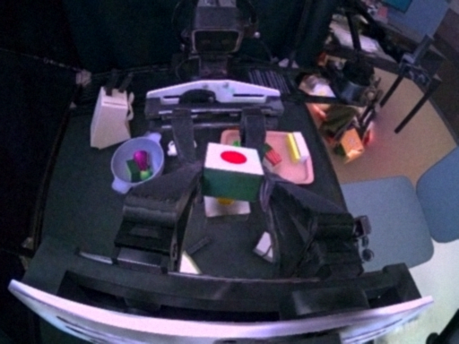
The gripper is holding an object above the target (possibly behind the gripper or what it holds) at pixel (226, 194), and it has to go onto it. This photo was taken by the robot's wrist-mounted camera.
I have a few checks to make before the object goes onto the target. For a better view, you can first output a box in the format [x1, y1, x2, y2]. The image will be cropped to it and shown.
[170, 140, 270, 240]
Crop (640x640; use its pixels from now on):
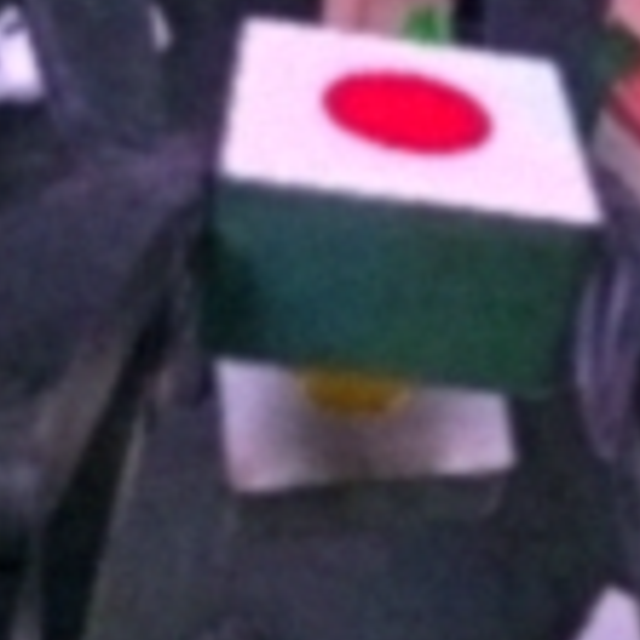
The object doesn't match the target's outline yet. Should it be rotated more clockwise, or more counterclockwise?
It should be rotated more counterclockwise.
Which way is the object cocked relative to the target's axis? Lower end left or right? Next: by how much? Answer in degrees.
0.5 degrees left
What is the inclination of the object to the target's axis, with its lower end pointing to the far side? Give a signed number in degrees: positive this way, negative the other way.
-29.8
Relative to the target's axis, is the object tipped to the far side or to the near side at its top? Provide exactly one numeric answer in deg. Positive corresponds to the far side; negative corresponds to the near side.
29.8
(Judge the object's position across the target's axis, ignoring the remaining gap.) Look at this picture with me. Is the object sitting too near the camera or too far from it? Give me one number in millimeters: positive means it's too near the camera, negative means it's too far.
+3.6 mm
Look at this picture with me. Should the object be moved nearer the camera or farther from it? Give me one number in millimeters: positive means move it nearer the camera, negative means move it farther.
-3.6 mm
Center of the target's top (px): [358, 347]
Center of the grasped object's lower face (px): [374, 280]
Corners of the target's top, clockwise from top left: [204, 227], [478, 212], [521, 472], [223, 496]
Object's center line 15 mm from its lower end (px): [396, 165]
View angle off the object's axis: 56.7 degrees
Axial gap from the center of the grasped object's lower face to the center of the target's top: 27.4 mm
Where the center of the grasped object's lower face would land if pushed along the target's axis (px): [356, 372]
